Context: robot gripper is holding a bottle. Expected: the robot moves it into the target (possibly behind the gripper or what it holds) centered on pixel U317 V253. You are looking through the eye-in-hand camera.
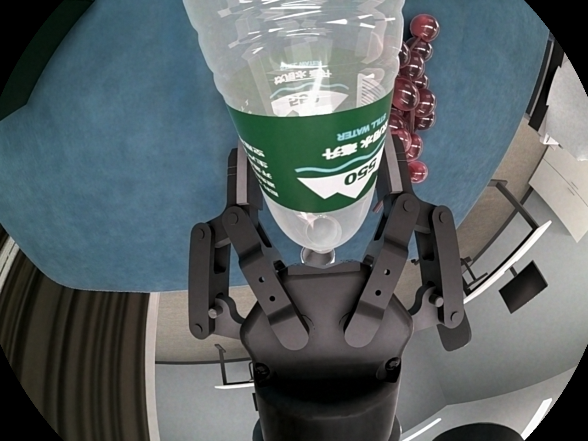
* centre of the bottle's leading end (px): (322, 240)
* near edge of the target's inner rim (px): (318, 266)
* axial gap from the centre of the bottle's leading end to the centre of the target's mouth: 10.6 mm
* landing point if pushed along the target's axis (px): (322, 246)
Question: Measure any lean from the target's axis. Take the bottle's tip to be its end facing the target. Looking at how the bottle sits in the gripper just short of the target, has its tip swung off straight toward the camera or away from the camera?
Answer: Its tip has swung 12° away from the camera.
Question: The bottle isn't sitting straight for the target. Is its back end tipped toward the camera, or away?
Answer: Toward
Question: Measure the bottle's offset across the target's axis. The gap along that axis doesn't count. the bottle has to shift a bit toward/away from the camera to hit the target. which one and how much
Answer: toward, 7.8 mm
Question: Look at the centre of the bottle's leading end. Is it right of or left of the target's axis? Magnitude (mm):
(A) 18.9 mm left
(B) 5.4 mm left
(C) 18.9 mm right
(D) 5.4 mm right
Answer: D
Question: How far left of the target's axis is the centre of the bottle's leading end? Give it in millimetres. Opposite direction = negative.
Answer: -5.4
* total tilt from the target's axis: 12°
